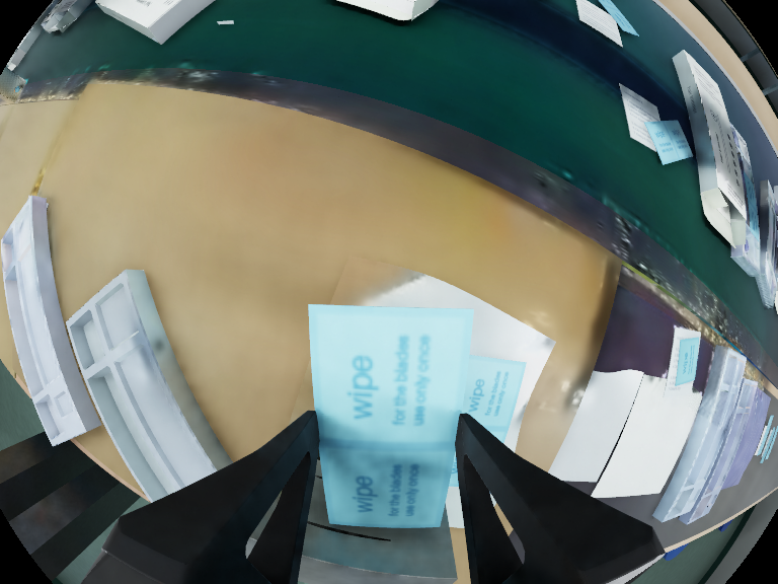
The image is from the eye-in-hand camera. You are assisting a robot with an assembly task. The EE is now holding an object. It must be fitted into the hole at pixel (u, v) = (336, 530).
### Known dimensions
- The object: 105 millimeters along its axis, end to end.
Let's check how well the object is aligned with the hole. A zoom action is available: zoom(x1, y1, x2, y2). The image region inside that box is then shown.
zoom(220, 160, 620, 560)
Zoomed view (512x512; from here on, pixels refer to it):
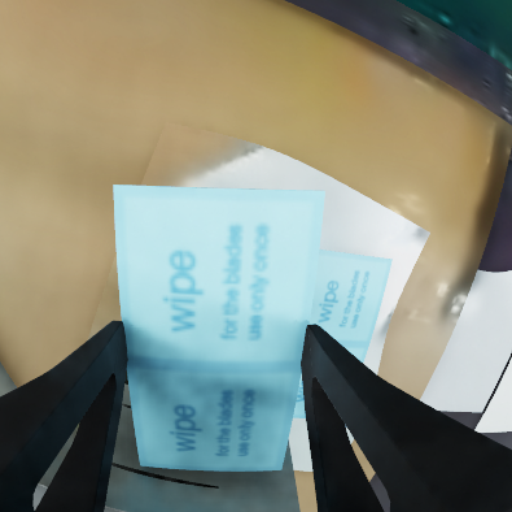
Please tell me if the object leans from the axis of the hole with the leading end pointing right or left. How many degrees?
15 deg right
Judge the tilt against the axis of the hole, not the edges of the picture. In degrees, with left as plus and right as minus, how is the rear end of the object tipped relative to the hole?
+15°
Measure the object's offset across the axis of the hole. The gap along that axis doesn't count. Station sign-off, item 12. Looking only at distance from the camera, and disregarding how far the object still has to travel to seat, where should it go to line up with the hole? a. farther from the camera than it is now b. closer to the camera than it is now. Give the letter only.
b
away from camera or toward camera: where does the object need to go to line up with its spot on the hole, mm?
toward camera, 8.4 mm
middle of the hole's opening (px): (149, 474)
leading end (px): (210, 470)
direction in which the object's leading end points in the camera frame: [-0.03, 0.98, 0.19]
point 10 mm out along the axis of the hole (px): (155, 461)
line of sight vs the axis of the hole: 34 deg
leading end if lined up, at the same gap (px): (153, 464)
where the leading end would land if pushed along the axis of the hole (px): (204, 480)
